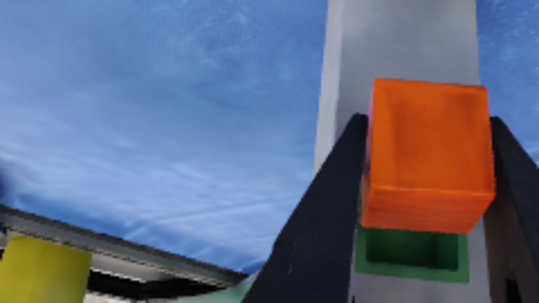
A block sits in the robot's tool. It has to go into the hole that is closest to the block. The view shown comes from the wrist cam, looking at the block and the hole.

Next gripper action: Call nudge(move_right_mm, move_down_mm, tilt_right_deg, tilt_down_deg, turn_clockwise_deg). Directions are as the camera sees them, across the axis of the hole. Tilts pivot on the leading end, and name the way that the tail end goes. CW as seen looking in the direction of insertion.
nudge(10.4, 1.0, 13, 4, -1)

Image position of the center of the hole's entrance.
(413, 216)

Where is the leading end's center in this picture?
(415, 177)

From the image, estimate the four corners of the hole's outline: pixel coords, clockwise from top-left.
(369, 163), (455, 175), (458, 271), (365, 261)

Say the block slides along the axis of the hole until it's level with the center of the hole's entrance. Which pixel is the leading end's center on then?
(377, 209)

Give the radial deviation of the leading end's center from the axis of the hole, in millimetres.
10
